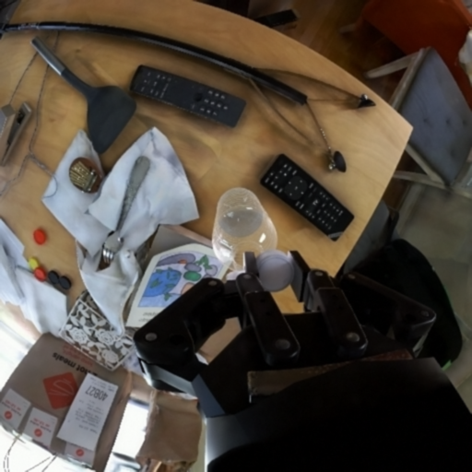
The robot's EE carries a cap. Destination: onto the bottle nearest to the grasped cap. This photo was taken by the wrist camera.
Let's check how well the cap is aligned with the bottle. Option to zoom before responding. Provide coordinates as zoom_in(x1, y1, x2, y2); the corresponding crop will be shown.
zoom_in(210, 200, 330, 320)
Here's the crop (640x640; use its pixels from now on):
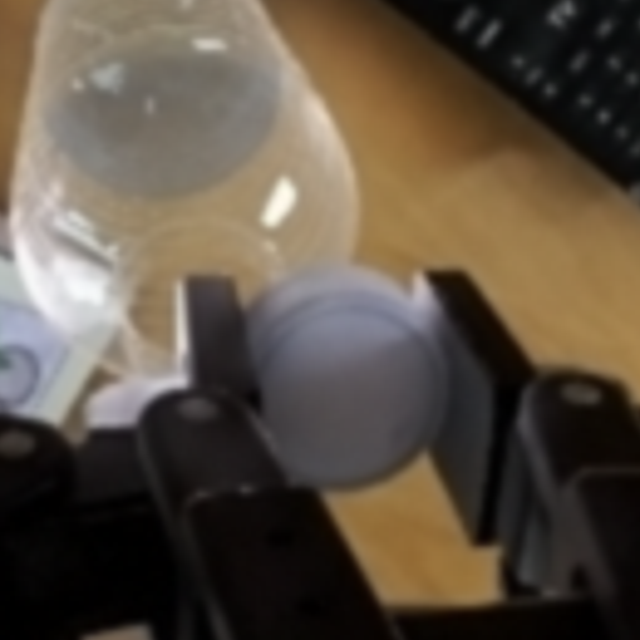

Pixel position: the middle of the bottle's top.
(199, 303)

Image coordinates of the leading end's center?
(328, 366)

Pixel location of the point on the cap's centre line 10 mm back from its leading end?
(342, 393)

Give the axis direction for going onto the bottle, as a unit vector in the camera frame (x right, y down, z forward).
[-0.03, -0.33, 0.94]

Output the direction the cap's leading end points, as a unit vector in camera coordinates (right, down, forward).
[-0.03, -0.20, 0.98]

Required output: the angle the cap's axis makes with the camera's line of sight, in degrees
22°

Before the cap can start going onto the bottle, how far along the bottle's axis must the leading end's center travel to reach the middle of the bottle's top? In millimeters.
28 mm

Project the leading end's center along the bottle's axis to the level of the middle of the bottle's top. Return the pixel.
(297, 282)

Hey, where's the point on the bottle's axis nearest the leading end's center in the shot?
(215, 390)

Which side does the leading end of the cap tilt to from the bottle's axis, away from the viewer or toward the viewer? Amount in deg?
Away, 8°

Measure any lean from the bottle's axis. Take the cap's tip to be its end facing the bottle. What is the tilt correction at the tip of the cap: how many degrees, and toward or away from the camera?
8° toward the camera

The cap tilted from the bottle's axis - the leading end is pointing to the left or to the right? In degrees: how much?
Left, 2°
